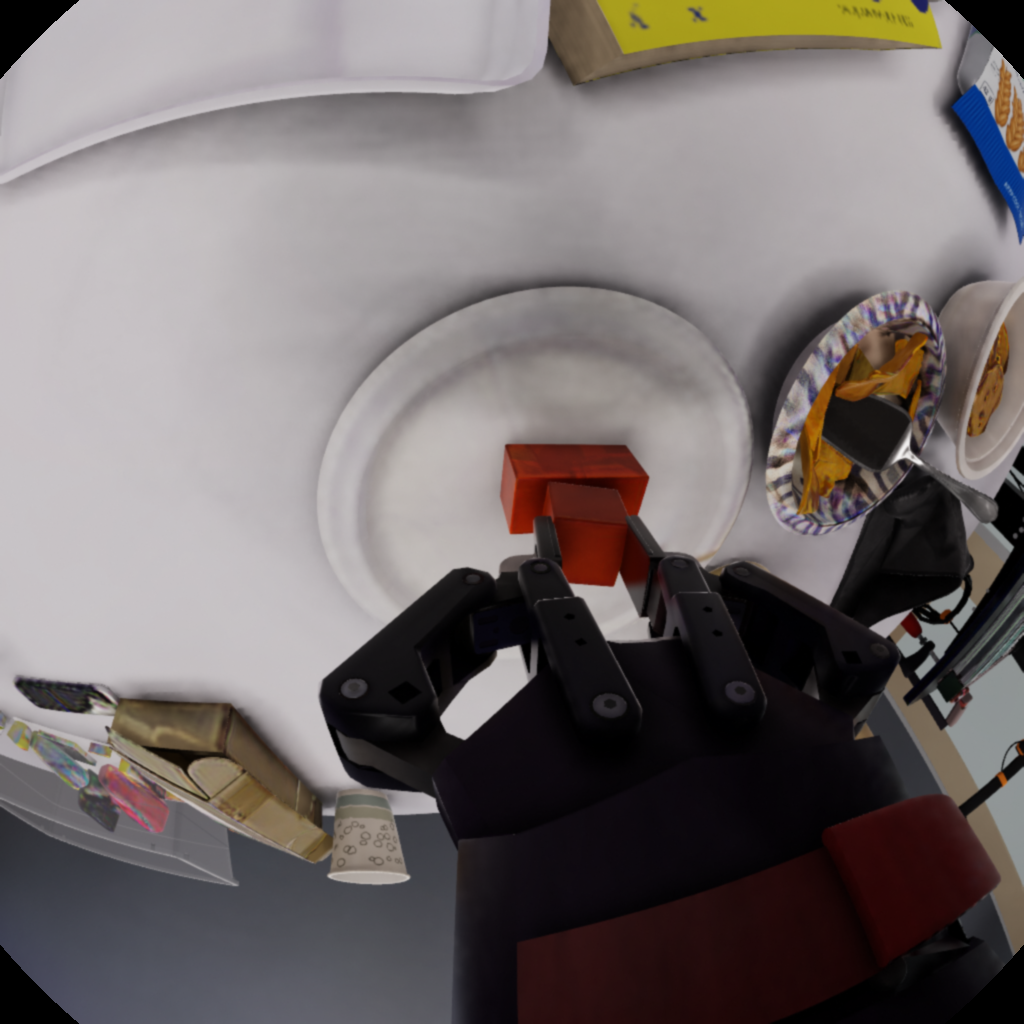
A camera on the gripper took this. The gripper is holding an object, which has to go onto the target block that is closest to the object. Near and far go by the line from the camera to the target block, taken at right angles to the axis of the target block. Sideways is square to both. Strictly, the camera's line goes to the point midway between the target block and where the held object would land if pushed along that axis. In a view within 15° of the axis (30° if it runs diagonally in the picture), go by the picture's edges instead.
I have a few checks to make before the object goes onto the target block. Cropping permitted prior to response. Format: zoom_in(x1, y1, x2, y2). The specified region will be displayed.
zoom_in(430, 430, 740, 740)
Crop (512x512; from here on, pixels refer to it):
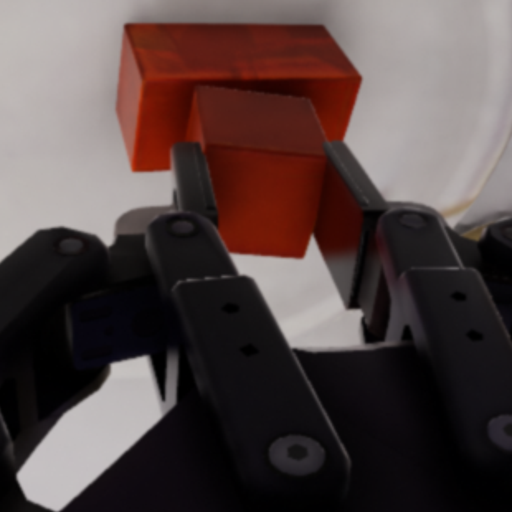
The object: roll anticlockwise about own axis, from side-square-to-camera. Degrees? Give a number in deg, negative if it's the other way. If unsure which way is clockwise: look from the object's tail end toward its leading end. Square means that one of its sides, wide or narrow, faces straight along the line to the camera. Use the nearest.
-23
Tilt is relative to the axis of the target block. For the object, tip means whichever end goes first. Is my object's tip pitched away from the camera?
Yes.
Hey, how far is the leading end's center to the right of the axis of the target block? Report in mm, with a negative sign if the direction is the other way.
-3.2
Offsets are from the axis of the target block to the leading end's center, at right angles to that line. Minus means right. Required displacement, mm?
-3.2 mm
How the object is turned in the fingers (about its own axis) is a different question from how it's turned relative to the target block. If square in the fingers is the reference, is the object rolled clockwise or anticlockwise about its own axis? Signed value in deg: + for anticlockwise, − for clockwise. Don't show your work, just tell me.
-7
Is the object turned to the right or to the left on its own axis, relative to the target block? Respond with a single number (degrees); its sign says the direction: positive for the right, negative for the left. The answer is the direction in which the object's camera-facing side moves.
3
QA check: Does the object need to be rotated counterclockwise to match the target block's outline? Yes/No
Yes
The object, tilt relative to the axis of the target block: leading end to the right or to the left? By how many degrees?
6° right
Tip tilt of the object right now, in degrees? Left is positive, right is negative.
-6°
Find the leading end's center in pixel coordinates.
(242, 140)
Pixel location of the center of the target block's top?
(248, 125)
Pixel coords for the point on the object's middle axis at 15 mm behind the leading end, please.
(250, 174)
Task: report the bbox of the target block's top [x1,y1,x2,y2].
[130, 76, 364, 174]
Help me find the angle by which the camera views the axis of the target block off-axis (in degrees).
42
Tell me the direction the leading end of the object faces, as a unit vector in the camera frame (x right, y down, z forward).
[-0.01, -0.51, 0.86]
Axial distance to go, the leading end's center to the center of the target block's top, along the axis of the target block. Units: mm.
4.9 mm
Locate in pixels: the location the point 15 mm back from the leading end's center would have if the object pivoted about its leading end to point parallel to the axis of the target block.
(260, 180)
